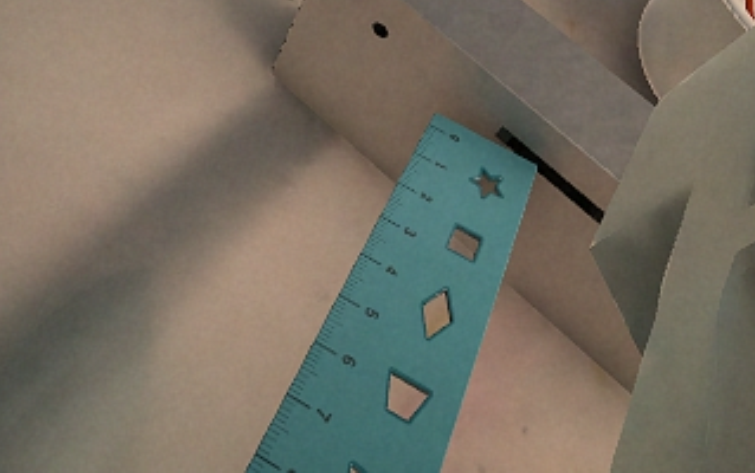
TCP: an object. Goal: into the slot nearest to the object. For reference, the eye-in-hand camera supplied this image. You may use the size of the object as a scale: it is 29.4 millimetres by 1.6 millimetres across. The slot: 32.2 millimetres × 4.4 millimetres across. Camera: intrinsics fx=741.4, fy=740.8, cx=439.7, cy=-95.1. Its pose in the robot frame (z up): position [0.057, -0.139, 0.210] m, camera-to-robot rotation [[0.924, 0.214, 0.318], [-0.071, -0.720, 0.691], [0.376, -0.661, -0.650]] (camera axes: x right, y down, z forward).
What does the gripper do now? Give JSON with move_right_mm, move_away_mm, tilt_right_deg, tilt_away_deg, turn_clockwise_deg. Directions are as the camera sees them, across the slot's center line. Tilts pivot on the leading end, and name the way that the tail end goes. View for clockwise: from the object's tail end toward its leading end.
{"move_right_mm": 20.9, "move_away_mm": 0.9, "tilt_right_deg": -9, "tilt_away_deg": 7, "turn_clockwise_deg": 9}

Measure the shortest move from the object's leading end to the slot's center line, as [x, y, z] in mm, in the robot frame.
[16.4, -12.8, 2.1]
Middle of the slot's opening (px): (559, 181)
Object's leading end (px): (485, 140)
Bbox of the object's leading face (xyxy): [433, 111, 538, 169]
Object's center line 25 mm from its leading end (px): (453, 215)
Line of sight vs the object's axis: 46 degrees
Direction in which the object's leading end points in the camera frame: [0.34, -0.42, 0.84]
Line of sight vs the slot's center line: 52 degrees
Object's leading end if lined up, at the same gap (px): (553, 191)
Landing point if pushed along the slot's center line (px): (491, 131)
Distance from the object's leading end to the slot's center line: 20.9 mm
